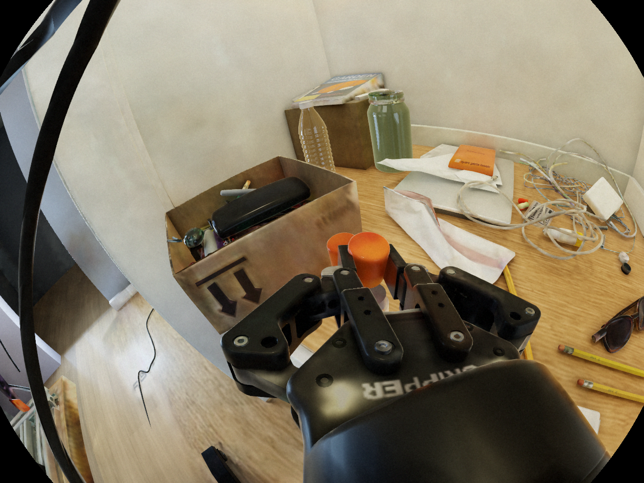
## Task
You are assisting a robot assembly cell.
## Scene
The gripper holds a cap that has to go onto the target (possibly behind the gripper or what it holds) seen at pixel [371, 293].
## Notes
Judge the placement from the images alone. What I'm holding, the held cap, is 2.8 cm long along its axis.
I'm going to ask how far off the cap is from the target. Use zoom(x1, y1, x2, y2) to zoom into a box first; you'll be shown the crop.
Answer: zoom(310, 230, 410, 330)
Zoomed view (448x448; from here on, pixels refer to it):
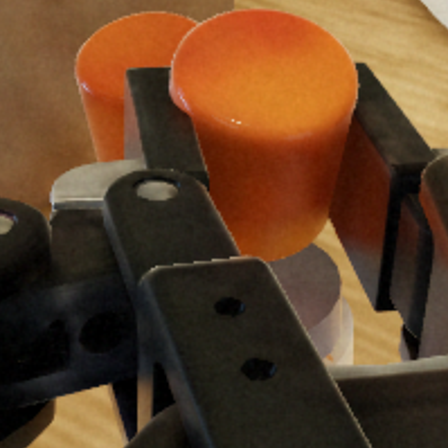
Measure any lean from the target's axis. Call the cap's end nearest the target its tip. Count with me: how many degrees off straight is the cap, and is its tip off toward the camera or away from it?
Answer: 4 degrees, away from the camera.
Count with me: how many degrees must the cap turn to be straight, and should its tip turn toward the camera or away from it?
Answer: 4 degrees, toward the camera.
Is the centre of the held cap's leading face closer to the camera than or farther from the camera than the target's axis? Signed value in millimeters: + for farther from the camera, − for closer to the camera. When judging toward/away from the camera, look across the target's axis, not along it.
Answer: 4.7
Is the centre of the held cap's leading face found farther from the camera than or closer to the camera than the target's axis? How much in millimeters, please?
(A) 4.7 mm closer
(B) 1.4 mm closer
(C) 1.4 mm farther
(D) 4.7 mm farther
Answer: D
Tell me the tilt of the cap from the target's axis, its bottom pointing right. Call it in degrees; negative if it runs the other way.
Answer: -11
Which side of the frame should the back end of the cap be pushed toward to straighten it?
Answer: Left
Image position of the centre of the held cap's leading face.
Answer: (246, 195)
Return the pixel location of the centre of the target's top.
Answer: (276, 284)
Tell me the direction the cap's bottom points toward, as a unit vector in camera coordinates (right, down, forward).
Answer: [0.02, 0.73, 0.69]
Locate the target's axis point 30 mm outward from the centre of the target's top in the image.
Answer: (262, 155)
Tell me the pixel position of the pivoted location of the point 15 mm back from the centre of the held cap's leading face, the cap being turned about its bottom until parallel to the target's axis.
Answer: (237, 124)
